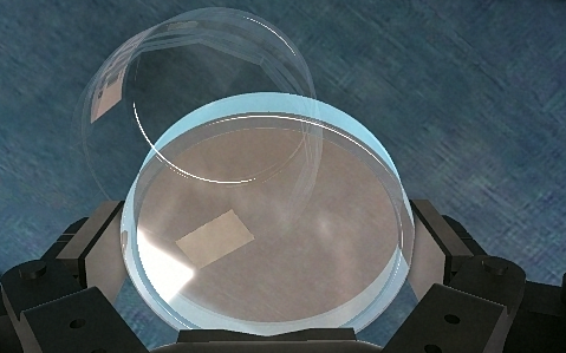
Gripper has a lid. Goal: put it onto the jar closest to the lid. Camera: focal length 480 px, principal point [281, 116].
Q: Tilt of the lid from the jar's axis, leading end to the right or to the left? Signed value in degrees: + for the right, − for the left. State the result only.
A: -2
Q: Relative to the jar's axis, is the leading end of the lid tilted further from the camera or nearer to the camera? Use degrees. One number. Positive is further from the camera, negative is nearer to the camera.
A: -4
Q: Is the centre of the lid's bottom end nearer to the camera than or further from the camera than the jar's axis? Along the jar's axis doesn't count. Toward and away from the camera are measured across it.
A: further
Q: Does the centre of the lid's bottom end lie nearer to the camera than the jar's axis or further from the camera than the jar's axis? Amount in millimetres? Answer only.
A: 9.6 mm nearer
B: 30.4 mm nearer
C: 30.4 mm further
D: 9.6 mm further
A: D
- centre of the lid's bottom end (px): [268, 219]
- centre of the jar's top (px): [193, 158]
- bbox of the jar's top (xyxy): [75, 40, 311, 260]
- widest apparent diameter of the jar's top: 240 px
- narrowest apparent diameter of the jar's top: 215 px
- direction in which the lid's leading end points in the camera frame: [0.00, -0.38, 0.93]
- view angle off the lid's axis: 34°
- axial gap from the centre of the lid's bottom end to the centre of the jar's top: 9.0 mm
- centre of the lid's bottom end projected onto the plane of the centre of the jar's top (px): [270, 205]
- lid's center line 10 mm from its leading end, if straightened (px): [267, 236]
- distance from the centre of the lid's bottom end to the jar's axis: 29.5 mm
